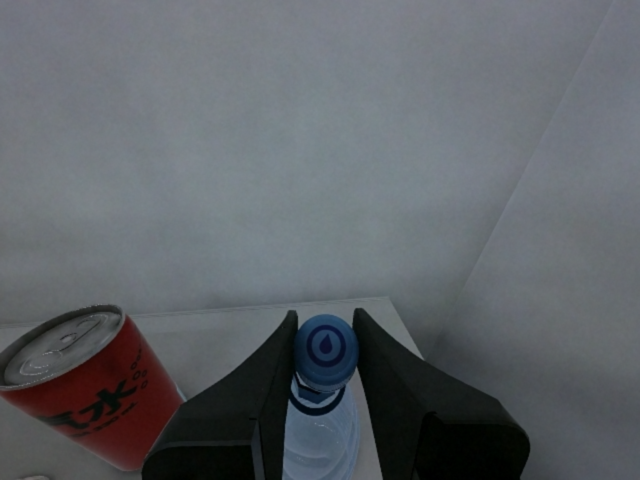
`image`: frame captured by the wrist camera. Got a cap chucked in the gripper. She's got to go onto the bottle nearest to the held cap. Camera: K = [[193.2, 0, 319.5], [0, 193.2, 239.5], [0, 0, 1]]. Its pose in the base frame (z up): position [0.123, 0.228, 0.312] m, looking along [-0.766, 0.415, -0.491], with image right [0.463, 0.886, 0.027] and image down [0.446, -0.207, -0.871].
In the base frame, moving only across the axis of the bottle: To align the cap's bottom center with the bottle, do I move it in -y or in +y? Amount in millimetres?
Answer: -y, 5 mm
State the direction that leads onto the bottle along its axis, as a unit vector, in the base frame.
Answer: [0.00, 0.00, -1.00]
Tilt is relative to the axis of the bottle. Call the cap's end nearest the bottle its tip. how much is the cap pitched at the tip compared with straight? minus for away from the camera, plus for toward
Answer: -13°
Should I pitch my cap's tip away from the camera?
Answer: No.
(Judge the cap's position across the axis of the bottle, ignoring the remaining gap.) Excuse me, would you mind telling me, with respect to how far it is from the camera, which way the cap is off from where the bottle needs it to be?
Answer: Too far from the camera
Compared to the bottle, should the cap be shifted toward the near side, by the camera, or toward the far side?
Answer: Toward the near side, 2 mm.
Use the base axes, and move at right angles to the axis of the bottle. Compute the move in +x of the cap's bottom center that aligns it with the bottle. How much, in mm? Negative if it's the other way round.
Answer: 0
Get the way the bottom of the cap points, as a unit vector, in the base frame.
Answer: [-0.20, 0.12, -0.97]
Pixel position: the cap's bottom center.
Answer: (325, 354)
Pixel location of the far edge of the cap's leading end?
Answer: (326, 323)
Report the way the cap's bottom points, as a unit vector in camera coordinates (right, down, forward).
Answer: [-0.01, 0.73, 0.68]
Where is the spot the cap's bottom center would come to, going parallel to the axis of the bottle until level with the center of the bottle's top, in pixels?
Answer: (324, 361)
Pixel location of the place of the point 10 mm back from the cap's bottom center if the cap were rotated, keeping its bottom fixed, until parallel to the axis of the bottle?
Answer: (326, 342)
